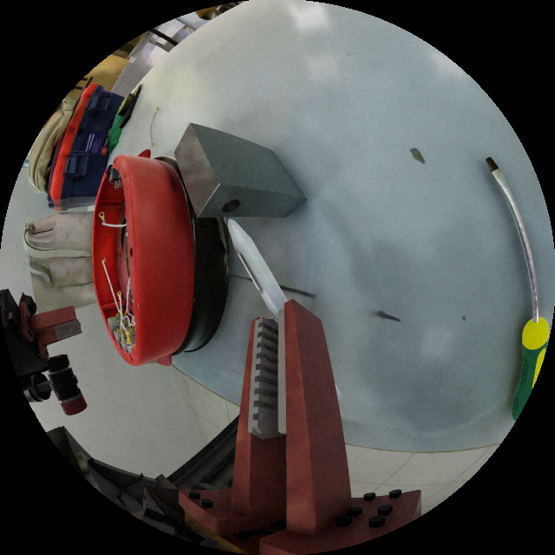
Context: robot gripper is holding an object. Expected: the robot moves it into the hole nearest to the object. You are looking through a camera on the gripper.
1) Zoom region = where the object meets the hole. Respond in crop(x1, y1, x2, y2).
crop(170, 180, 290, 300)
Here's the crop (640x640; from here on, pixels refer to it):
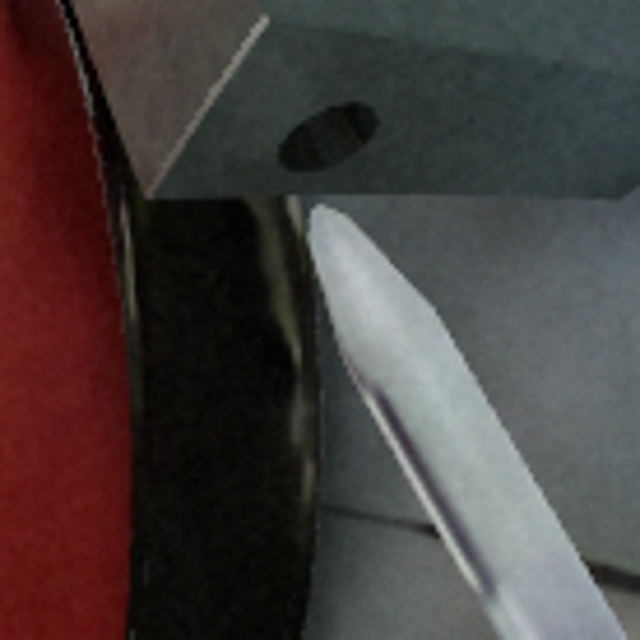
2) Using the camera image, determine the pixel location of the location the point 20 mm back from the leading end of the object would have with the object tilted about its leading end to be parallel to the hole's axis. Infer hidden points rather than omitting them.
(419, 415)
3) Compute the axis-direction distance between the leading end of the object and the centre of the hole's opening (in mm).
4.1 mm
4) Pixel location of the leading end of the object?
(316, 207)
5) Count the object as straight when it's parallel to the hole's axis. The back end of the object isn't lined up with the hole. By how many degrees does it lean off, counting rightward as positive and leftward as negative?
+2.9°
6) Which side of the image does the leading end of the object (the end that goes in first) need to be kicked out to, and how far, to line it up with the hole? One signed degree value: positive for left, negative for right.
-2.9°
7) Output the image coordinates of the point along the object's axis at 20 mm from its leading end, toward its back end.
(429, 408)
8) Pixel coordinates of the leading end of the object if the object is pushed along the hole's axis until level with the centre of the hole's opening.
(298, 169)
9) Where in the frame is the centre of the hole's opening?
(328, 139)
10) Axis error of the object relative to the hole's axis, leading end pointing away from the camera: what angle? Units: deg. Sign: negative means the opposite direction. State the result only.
1.2
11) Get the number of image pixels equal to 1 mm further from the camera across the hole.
6.1
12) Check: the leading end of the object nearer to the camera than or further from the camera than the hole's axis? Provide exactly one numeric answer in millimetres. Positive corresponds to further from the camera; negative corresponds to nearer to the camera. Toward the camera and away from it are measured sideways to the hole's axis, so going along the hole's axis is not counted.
2.3
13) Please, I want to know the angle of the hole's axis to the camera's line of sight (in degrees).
59.2°
